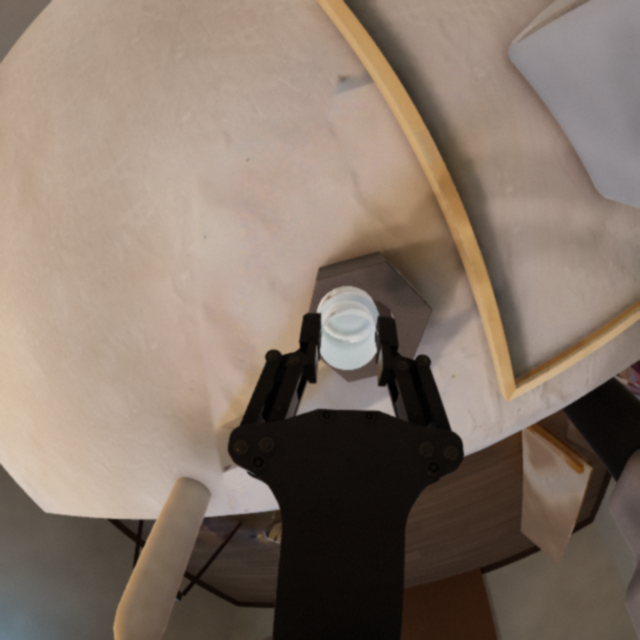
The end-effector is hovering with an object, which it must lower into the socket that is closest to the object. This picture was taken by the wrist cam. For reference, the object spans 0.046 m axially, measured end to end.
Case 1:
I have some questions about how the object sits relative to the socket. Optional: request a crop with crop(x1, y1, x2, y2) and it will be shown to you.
crop(240, 220, 420, 400)
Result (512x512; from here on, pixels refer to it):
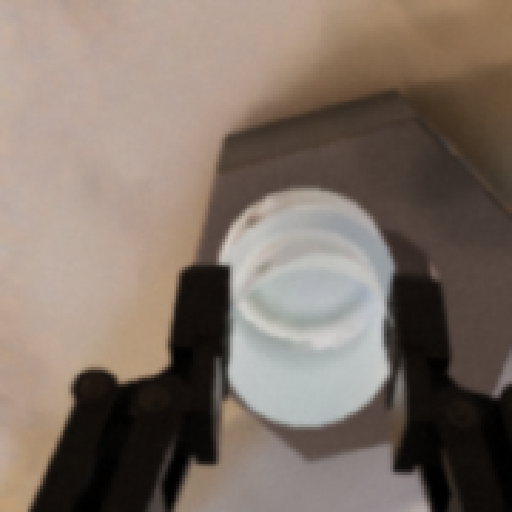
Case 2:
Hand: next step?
Tilt the object's tail end 3 deg to the far side, pivoting on its leading end. Shift the object 0.0123 m right and 0.0236 m to the far side. Then push it straight in.
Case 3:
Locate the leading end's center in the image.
(303, 269)
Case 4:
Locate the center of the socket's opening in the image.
(359, 304)
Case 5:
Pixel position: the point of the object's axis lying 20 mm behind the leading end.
(304, 301)
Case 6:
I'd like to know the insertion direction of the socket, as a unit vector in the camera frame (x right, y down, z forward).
[0.05, -0.38, 0.92]
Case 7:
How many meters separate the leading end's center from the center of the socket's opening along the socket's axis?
0.0297 m
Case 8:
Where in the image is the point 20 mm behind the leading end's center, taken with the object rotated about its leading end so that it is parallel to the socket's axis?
(305, 306)
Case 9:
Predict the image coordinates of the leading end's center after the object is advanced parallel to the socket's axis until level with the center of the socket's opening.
(299, 226)
